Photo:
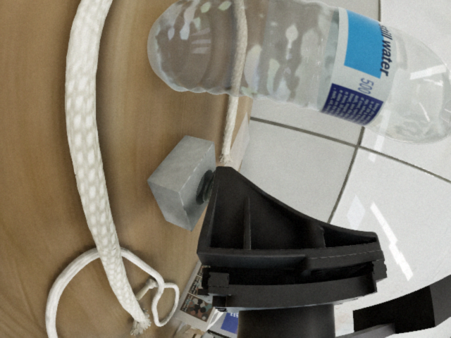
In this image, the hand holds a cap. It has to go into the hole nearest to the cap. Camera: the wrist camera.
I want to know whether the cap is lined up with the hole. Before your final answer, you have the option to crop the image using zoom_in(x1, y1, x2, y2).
zoom_in(170, 130, 270, 230)
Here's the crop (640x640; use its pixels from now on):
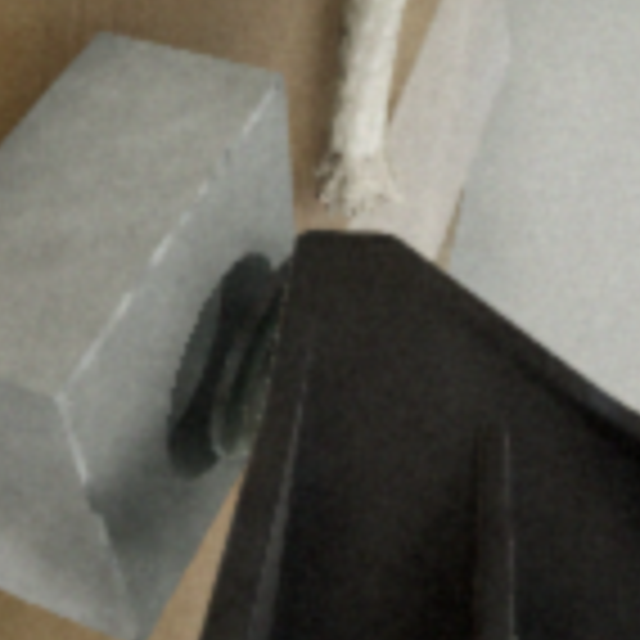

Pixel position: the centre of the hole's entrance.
(224, 367)

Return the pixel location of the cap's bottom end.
(272, 345)

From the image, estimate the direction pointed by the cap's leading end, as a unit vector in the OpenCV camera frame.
[-0.89, -0.38, 0.26]

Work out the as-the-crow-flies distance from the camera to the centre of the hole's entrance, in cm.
17.0 cm

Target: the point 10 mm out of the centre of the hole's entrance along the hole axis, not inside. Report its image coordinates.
(294, 389)

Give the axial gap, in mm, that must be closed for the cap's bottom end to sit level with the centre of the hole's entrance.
5.9 mm

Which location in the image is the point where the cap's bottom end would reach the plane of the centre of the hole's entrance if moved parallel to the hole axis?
(231, 332)

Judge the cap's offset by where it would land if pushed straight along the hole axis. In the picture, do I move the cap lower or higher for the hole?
Move it lower in the picture.

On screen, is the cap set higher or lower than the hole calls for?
higher

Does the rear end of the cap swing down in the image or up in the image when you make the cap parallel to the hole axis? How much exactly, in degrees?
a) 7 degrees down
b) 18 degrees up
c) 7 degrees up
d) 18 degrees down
c

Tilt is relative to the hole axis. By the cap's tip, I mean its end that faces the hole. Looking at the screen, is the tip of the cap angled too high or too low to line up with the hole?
Too high
